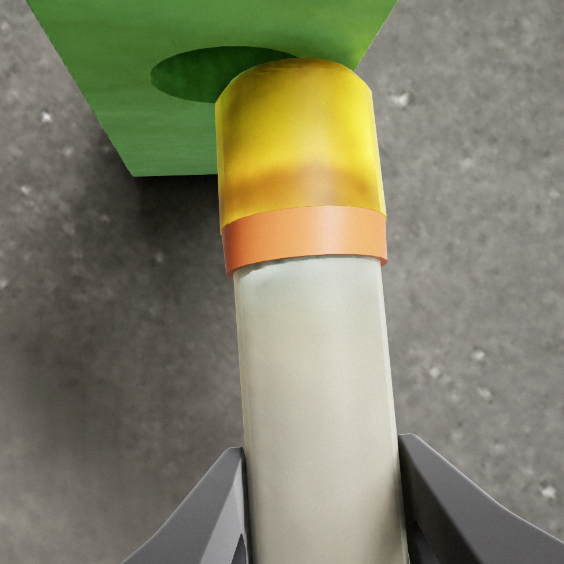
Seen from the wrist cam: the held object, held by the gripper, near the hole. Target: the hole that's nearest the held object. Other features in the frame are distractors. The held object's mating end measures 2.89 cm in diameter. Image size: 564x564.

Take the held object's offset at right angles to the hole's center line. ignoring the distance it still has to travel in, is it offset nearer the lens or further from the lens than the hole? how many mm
nearer the lens, 4 mm
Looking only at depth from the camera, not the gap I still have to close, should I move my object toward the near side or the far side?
Toward the far side.
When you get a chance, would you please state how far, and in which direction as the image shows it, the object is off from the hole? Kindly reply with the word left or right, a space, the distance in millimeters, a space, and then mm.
right 11 mm
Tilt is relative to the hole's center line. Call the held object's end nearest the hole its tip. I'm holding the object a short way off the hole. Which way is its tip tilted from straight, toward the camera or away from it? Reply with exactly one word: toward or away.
away
